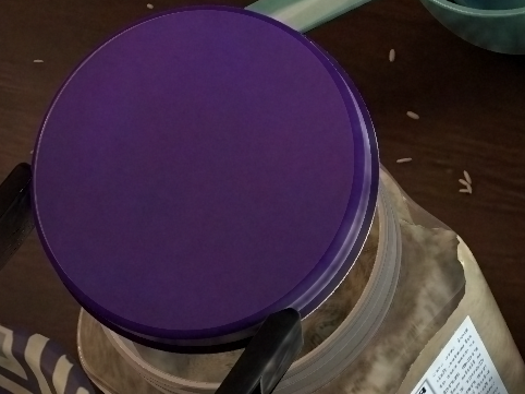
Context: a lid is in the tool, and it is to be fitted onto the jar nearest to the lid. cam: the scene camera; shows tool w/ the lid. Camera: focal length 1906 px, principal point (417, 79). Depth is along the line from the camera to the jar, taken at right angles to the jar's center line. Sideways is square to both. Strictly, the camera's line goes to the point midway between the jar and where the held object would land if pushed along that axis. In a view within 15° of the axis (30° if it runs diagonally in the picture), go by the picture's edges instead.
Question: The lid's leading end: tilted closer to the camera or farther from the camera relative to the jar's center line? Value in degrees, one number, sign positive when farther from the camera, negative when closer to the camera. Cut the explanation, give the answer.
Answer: 13
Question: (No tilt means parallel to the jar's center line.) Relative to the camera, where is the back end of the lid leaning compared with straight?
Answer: Toward the camera
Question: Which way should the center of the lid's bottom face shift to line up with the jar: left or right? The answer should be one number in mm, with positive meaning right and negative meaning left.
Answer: -3.4
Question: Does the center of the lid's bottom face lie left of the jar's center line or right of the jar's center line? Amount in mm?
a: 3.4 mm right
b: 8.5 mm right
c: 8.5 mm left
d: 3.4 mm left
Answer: a
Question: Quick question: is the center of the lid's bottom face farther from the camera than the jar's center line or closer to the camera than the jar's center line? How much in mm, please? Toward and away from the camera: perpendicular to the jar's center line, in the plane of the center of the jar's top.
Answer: Farther, 2.5 mm
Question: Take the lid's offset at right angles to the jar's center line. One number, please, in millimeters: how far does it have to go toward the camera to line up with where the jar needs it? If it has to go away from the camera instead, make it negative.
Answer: +2.5 mm
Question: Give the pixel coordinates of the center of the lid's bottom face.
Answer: (207, 179)
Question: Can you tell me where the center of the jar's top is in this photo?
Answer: (236, 243)
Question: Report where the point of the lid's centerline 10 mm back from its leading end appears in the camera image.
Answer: (198, 170)
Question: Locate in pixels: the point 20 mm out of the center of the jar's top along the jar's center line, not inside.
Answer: (215, 212)
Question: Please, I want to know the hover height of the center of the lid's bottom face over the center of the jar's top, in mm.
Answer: 32.1 mm
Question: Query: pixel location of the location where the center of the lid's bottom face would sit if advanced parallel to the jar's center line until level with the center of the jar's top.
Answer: (242, 229)
